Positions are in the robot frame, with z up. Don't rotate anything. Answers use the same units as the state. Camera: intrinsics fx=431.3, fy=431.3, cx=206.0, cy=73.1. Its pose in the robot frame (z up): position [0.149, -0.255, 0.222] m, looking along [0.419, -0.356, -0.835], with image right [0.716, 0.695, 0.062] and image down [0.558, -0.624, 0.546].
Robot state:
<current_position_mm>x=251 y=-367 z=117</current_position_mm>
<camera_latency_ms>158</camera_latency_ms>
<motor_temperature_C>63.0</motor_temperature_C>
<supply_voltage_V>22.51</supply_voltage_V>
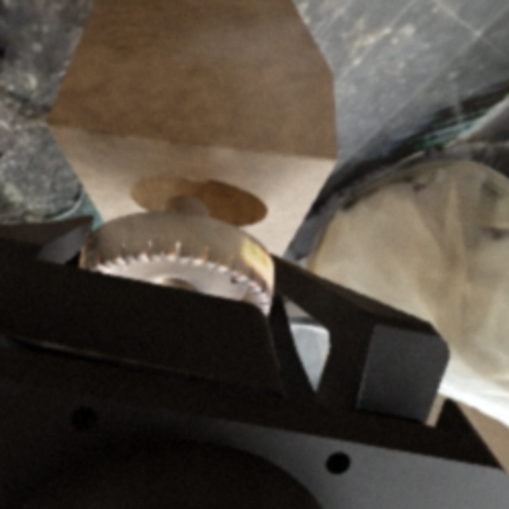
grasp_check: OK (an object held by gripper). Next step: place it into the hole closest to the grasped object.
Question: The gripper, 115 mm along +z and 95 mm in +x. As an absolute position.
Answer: x=346 y=-367 z=232

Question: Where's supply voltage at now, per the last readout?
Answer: 22.51 V
